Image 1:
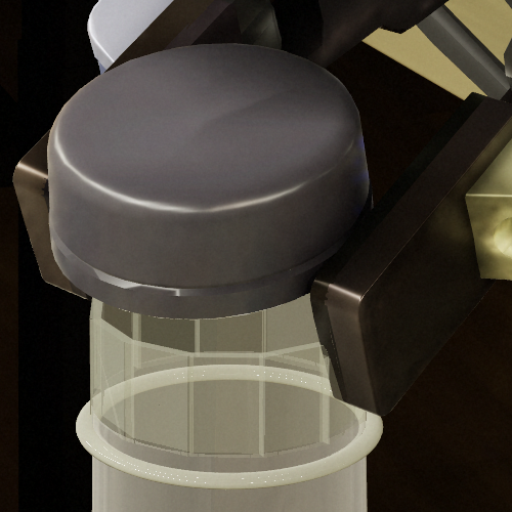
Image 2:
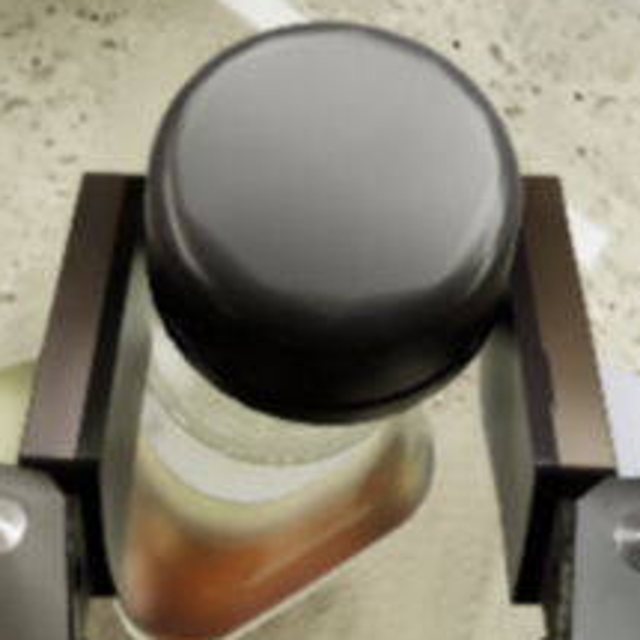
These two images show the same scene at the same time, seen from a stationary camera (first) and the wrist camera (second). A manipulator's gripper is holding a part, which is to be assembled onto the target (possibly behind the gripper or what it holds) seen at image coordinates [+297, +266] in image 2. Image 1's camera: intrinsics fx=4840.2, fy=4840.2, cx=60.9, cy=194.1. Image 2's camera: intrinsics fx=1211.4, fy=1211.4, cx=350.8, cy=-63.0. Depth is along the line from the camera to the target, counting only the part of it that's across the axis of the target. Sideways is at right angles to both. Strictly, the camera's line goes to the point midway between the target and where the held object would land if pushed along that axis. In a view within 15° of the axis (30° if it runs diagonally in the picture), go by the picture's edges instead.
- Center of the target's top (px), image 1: (227, 307)
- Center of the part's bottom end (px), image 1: (213, 228)
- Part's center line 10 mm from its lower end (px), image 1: (207, 159)
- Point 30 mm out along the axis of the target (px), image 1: (228, 76)
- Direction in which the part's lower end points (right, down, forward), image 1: [0.09, 0.84, 0.54]
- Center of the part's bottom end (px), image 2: (327, 241)
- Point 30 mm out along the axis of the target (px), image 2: (331, 179)
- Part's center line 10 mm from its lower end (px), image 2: (331, 191)
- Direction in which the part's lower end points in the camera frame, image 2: [-0.06, 0.70, 0.71]
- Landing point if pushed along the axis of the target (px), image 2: (315, 266)
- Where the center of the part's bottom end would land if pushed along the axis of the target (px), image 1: (213, 303)
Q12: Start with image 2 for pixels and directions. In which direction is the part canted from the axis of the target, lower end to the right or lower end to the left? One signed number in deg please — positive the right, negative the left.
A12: 9.1
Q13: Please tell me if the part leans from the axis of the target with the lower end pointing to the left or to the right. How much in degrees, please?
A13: 9.1° right
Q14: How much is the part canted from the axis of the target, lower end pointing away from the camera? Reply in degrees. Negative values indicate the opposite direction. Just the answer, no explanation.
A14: -10.9
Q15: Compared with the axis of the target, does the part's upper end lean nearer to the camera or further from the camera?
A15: Further
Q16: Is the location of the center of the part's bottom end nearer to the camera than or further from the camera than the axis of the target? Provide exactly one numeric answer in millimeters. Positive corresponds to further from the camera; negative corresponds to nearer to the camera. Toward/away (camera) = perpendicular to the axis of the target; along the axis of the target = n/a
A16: 1
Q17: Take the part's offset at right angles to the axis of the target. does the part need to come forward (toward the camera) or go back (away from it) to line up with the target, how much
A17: forward, 1 mm
